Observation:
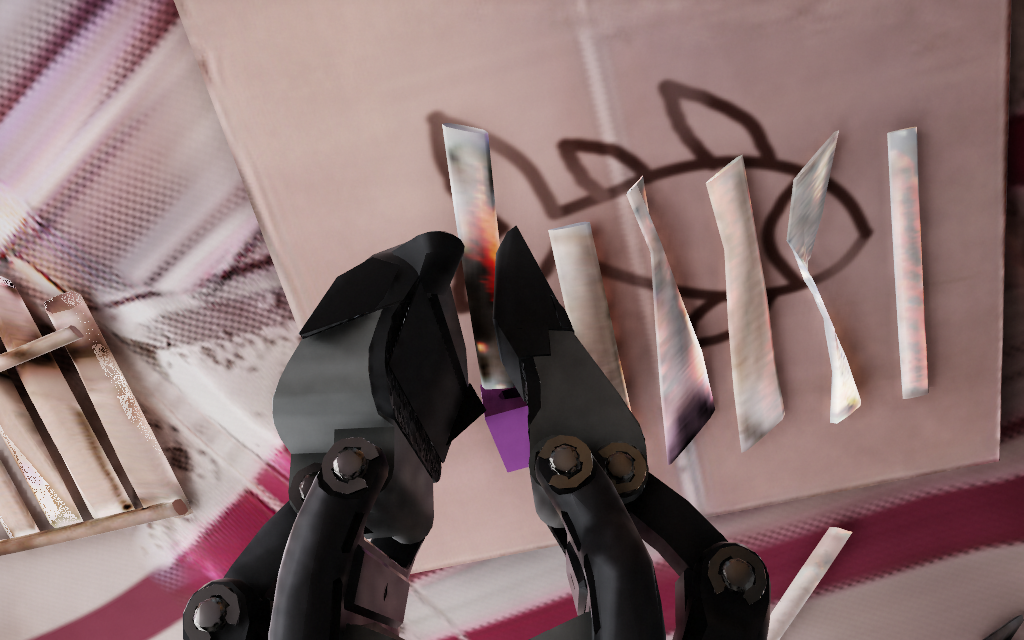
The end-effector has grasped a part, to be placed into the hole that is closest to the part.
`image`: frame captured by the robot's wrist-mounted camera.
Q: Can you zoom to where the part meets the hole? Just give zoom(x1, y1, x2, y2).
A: zoom(380, 290, 540, 450)
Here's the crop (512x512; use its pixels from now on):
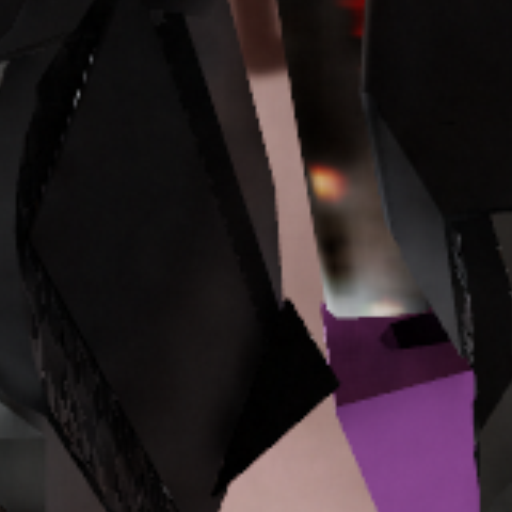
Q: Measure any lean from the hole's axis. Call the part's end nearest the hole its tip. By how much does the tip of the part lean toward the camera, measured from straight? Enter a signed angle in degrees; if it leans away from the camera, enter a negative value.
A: 3°
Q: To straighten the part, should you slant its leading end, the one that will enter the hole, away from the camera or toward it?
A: away
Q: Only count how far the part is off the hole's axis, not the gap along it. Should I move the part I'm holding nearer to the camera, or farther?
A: I should move it nearer.
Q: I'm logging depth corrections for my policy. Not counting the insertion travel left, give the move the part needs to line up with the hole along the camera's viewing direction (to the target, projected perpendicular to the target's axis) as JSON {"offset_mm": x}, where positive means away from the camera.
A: {"offset_mm": -2.2}
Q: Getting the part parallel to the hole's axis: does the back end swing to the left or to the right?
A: left
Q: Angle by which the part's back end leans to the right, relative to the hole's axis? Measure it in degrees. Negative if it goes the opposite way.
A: +10
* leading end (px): (382, 309)
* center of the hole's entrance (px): (440, 325)
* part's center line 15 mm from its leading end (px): (363, 159)
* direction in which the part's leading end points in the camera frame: [0.08, 0.80, 0.60]
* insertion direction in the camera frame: [0.24, 0.72, 0.65]
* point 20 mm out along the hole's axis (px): (375, 145)
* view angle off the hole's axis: 43 degrees
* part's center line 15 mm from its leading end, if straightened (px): (330, 175)
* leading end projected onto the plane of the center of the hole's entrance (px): (387, 324)
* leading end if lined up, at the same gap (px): (435, 310)
